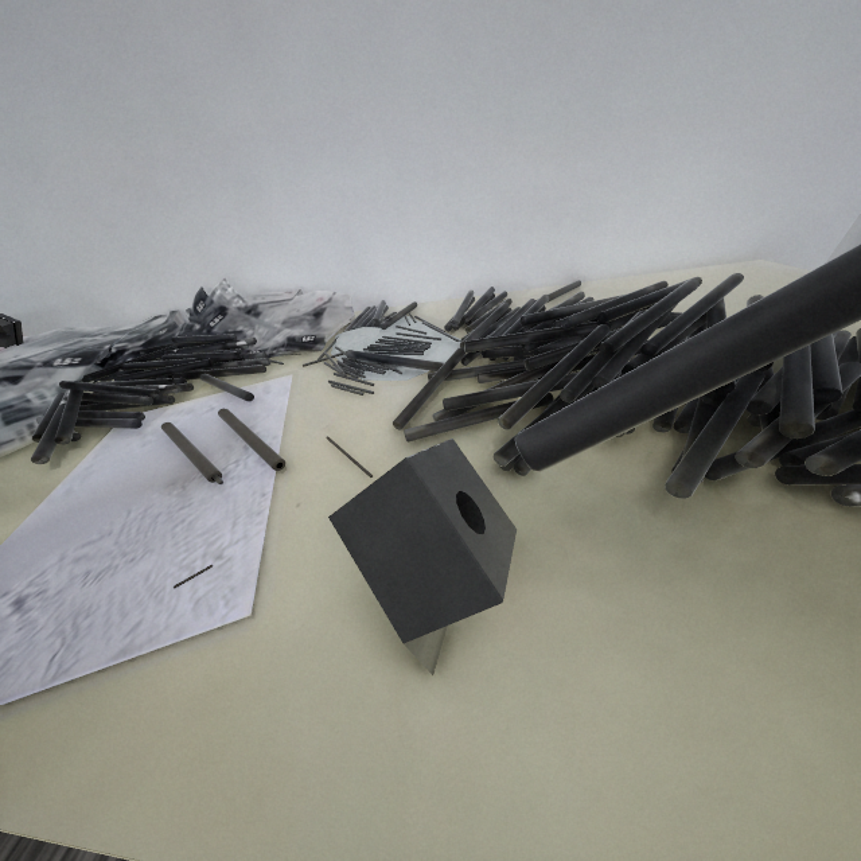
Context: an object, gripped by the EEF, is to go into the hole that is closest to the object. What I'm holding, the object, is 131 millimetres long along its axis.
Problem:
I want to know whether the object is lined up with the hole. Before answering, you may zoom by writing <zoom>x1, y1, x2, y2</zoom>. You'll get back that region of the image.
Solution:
<zoom>340, 270, 700, 630</zoom>
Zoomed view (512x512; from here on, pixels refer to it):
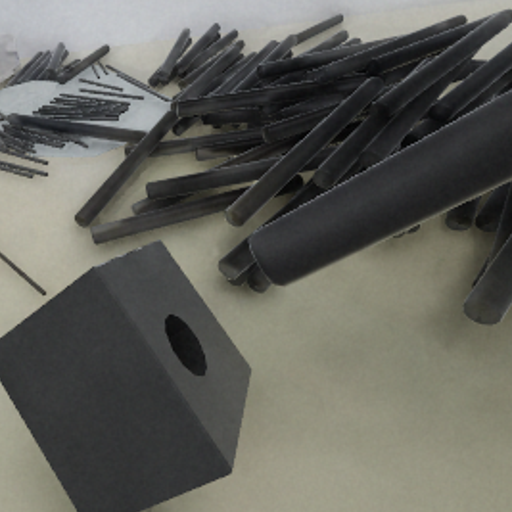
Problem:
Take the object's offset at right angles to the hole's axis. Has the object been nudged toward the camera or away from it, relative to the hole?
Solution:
Toward it
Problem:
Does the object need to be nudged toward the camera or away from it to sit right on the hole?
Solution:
Away from it
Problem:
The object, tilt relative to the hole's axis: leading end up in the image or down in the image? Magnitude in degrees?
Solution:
Up, 5°
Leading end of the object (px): (261, 263)
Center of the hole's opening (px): (186, 344)
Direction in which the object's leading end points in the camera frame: [-0.77, 0.50, 0.39]
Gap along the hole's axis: 21.8 mm
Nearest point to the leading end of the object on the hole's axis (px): (281, 288)
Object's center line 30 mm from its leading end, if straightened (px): (430, 156)
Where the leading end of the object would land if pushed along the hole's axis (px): (168, 321)
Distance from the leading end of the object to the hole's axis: 5.9 mm
